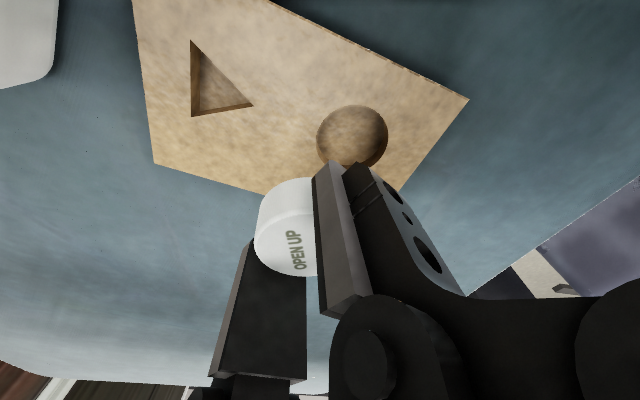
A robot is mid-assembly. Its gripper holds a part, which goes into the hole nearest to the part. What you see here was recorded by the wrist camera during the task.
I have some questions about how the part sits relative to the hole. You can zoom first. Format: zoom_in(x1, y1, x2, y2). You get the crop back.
zoom_in(250, 50, 510, 310)
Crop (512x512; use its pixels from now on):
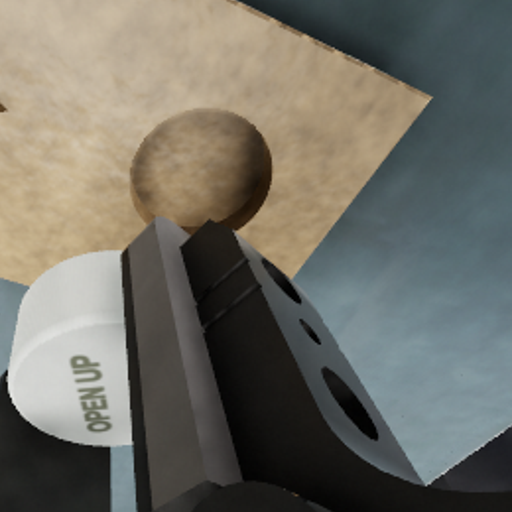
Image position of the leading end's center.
(113, 325)
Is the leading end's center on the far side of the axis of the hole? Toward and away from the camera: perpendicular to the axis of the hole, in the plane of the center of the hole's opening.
yes
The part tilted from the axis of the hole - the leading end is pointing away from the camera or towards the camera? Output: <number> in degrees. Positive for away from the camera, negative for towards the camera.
-2
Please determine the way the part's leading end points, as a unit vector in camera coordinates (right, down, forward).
[-0.07, -0.65, 0.76]
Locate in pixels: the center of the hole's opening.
(200, 183)
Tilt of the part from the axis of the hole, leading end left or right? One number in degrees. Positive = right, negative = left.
-4
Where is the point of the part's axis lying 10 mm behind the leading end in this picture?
(114, 372)
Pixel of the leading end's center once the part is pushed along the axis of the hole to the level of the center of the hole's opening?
(122, 210)
